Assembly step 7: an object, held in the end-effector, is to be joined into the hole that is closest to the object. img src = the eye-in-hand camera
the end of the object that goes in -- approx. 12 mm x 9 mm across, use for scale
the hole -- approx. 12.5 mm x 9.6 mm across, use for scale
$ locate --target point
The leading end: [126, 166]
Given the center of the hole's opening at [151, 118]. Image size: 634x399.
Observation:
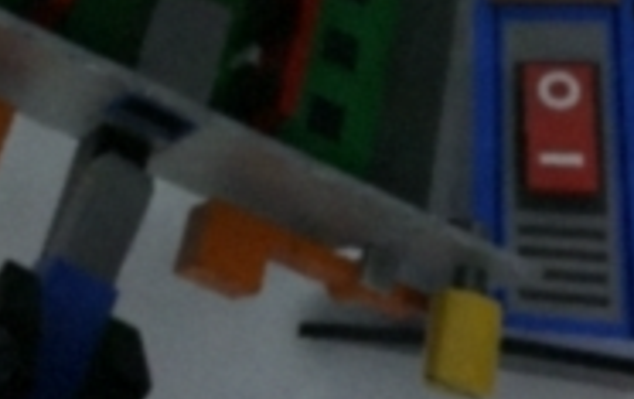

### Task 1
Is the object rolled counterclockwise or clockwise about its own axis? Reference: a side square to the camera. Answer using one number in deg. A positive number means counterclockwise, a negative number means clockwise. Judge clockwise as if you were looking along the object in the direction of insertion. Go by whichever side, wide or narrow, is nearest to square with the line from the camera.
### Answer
-18

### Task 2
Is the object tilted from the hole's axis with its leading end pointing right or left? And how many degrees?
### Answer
6° right

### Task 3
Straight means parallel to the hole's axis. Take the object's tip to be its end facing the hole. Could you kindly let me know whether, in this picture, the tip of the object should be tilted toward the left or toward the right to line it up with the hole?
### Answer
The tip should be tilted toward the left.

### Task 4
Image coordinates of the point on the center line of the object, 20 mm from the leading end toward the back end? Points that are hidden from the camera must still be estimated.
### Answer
[84, 259]

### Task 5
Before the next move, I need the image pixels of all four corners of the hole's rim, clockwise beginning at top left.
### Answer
[113, 112], [133, 98], [190, 125], [168, 138]

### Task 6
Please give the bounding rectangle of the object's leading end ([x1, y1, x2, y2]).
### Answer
[95, 149, 157, 182]

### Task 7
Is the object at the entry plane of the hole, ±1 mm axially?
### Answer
No

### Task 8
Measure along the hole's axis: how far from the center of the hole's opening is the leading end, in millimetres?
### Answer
12.2 mm

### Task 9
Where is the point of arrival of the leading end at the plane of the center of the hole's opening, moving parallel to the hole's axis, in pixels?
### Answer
[143, 111]

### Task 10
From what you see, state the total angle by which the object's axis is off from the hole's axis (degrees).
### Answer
7
